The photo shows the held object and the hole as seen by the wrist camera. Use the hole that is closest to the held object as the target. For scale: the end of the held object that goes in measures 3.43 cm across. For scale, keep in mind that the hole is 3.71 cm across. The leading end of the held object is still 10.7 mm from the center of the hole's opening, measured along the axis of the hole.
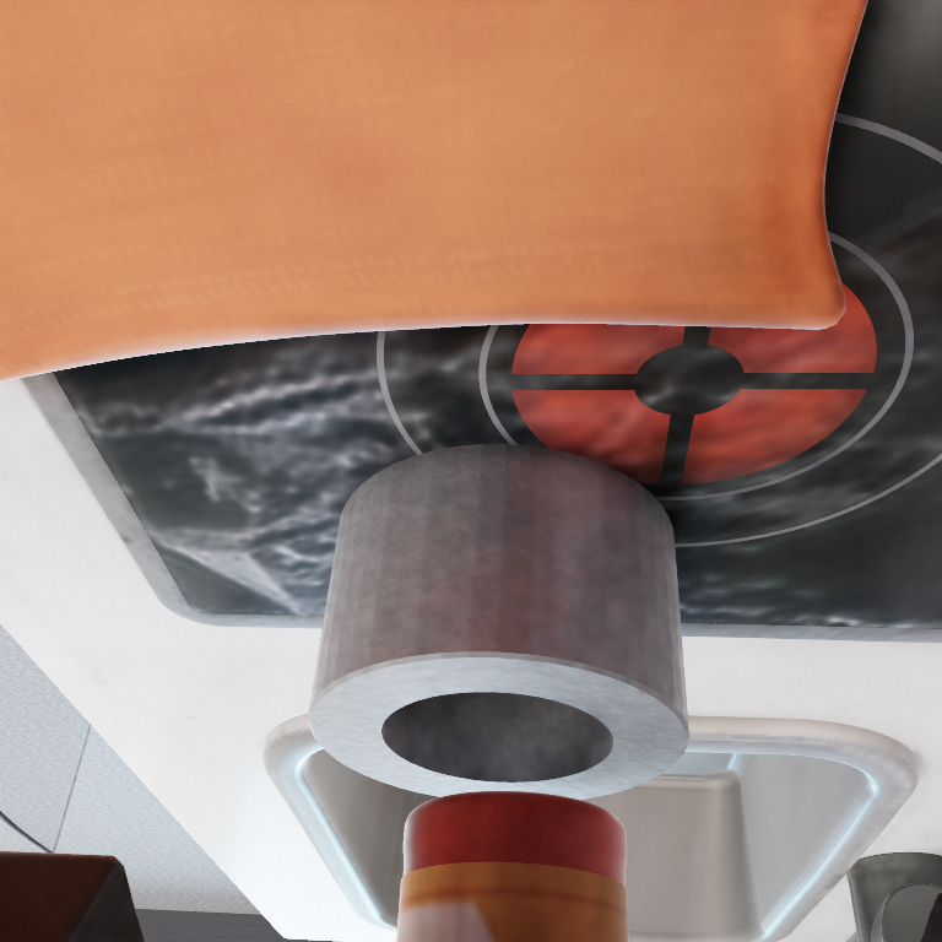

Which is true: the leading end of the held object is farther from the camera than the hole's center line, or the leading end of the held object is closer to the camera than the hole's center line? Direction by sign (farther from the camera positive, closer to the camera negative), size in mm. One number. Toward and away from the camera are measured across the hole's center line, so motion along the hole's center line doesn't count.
3.7
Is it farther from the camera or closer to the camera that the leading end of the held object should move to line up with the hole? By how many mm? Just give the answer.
Closer, 3.7 mm
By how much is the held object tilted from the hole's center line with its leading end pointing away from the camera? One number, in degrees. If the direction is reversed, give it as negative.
-3
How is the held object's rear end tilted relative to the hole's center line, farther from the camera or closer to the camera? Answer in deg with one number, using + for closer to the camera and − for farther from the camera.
-3
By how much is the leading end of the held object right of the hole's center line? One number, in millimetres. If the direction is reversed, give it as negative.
3.4
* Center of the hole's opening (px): [496, 741]
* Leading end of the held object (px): [515, 817]
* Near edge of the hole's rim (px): [497, 692]
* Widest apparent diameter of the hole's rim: 232 px
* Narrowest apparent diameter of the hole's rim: 89 px
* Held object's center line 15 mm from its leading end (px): [512, 920]
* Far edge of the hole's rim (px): [496, 782]
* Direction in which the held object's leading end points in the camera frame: [0.05, -0.83, 0.56]
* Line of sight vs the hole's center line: 68 degrees
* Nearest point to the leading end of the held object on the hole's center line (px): [493, 808]
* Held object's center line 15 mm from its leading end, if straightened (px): [512, 919]
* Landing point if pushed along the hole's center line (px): [517, 751]
